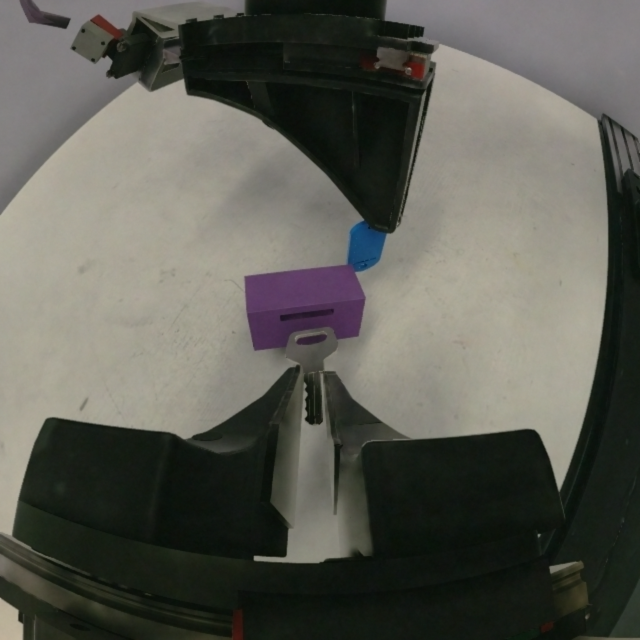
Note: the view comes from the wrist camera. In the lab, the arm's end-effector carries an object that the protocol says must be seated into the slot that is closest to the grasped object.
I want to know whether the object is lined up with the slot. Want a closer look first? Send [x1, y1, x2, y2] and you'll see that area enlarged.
[220, 250, 410, 440]
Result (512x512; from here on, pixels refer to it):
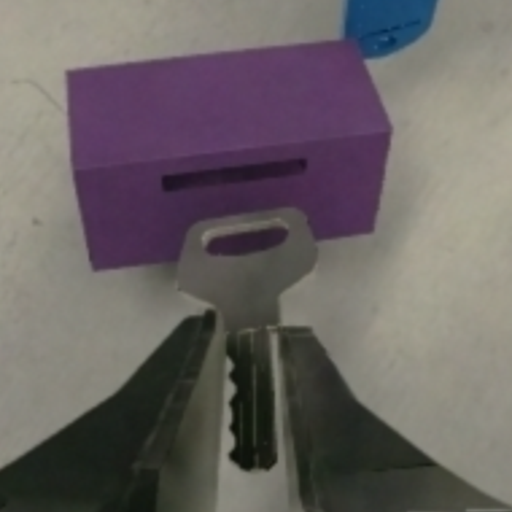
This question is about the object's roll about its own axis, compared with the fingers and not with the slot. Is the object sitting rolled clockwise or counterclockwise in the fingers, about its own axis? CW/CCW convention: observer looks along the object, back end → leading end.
Counterclockwise
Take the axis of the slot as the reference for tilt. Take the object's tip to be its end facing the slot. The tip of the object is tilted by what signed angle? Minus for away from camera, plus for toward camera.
-2°
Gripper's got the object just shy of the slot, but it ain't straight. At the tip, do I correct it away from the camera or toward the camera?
Toward
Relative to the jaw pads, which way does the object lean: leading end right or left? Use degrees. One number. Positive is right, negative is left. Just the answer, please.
-1
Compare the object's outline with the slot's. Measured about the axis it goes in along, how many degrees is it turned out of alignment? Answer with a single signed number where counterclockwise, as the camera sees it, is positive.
+13 degrees
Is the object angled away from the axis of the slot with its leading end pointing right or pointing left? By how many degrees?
9° right
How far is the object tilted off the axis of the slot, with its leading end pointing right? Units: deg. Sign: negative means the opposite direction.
+9
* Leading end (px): [246, 216]
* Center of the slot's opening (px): [234, 174]
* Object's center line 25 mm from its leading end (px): [248, 331]
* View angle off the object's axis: 49°
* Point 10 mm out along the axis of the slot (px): [244, 214]
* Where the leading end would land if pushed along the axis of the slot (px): [234, 167]
